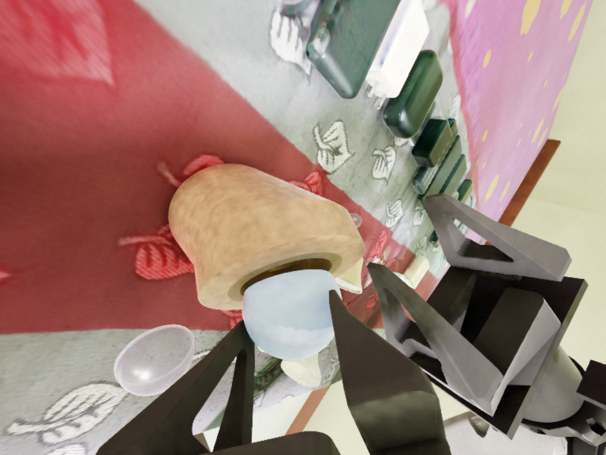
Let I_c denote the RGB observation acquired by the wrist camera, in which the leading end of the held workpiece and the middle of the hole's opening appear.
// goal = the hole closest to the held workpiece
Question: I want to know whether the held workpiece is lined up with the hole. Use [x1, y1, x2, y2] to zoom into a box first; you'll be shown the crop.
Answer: [230, 230, 390, 390]
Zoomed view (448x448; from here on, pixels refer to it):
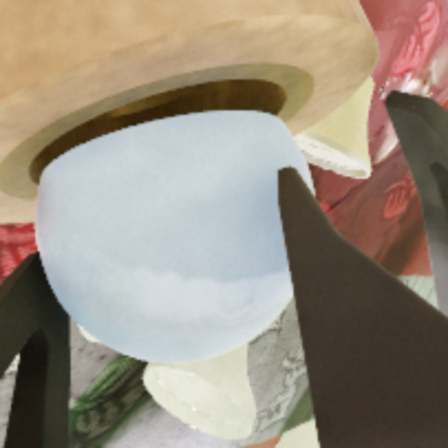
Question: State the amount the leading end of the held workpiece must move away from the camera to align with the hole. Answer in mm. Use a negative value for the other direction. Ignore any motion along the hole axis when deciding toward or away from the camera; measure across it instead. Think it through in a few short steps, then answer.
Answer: Leading end at (166, 156), hole at (162, 139)
Gap along the axis ≈ 4.2 mm
Pushed straight in, it lands at (161, 139)
Its miss has a component of 0.6 px toward the camera
Scale that way ≈ 1.24 px/mm
Offset = 0.6 / 1.24 = 0.5 mm
Answer: 0.5
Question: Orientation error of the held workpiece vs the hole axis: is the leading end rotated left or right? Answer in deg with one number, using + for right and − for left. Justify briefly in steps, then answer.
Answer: Leading end at (166, 156)
30 mm back along its center line: (194, 294)
If it were straight, that would be at (207, 290)
The difference has a component of 13.6 px left
At about 4.8 px/mm, that's 13.6 / 4.8 = 2.8 mm
Its back end leans asin(2.8 / 30) = 5° that way, so its leading end points right
Answer: 5
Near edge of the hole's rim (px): (149, 94)
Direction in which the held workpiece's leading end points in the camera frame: [-0.22, -0.86, 0.46]
